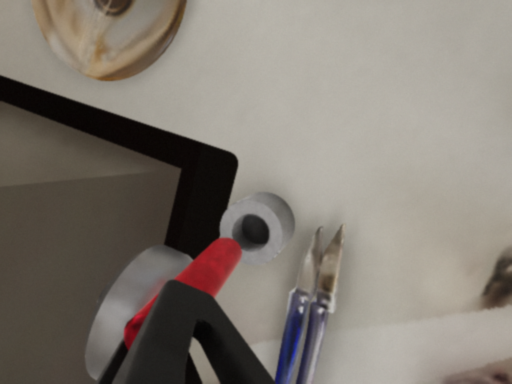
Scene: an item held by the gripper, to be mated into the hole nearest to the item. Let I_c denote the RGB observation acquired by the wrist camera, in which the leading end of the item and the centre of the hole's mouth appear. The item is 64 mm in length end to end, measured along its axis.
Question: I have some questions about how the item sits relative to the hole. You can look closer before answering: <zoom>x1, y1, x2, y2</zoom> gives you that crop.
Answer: <zoom>160, 180, 300, 320</zoom>
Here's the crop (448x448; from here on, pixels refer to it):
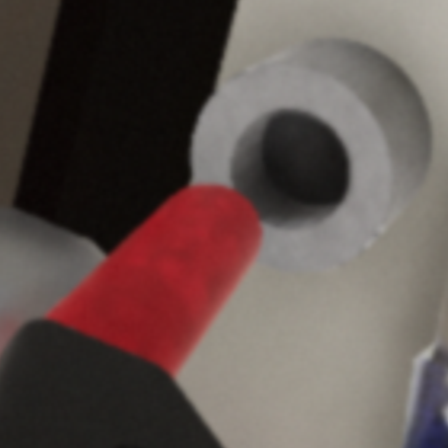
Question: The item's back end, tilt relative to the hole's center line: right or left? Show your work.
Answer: Leading end at (209, 233)
20 mm back along its center line: (148, 304)
If it were straight, that would be at (133, 290)
The difference has a component of 14.9 px right
At about 8.66 px/mm, that's 14.9 / 8.66 = 1.7 mm
Its back end leans asin(1.7 / 20) = 5° that way, so its leading end points left
So: Right
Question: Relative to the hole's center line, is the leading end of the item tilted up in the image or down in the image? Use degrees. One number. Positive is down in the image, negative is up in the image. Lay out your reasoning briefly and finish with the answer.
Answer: Leading end at (209, 233)
20 mm back along its center line: (148, 304)
If it were straight, that would be at (133, 290)
The difference has a component of 12.5 px down in the image
At about 9.05 px/mm, that's 12.5 / 9.05 = 1.4 mm
Its back end leans asin(1.4 / 20) = 4° that way, so its leading end points up in the image
So: -4
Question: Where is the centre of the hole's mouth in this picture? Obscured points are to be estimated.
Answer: (289, 170)
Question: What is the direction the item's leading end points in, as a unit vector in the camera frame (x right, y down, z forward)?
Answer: [0.25, -0.24, 0.94]
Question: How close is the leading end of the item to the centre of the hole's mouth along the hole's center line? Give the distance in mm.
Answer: 31.8 mm
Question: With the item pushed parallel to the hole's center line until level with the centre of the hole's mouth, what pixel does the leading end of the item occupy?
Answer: (300, 165)
